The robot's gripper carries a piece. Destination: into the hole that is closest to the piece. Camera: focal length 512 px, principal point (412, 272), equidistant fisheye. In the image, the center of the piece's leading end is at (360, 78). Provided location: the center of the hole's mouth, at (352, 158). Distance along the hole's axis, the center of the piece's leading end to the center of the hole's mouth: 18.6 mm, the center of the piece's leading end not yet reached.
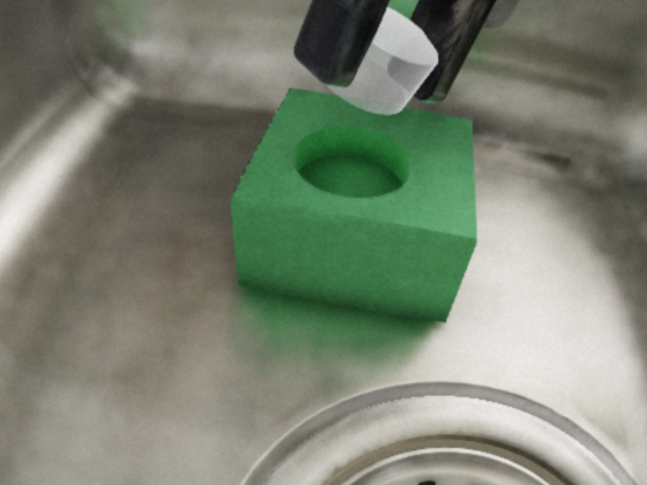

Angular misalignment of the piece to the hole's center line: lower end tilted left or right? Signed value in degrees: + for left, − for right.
+22

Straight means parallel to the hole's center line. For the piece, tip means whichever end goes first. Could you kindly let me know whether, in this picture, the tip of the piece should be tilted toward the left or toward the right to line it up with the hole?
The tip should be tilted toward the right.

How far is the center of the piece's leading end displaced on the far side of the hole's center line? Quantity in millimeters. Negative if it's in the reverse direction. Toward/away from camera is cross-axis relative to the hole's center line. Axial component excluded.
+13.4

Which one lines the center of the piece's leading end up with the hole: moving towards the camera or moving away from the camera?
Towards

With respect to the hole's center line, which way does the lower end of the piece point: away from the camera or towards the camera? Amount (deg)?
Away, 3 degrees

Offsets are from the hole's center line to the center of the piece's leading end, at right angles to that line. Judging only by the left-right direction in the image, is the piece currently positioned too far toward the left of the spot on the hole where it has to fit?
Yes

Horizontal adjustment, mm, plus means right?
1.1 mm
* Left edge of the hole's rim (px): (293, 152)
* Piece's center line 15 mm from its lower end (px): (387, 37)
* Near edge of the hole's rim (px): (348, 197)
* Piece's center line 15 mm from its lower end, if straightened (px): (367, 29)
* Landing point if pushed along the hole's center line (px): (352, 132)
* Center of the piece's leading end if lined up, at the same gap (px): (360, 101)
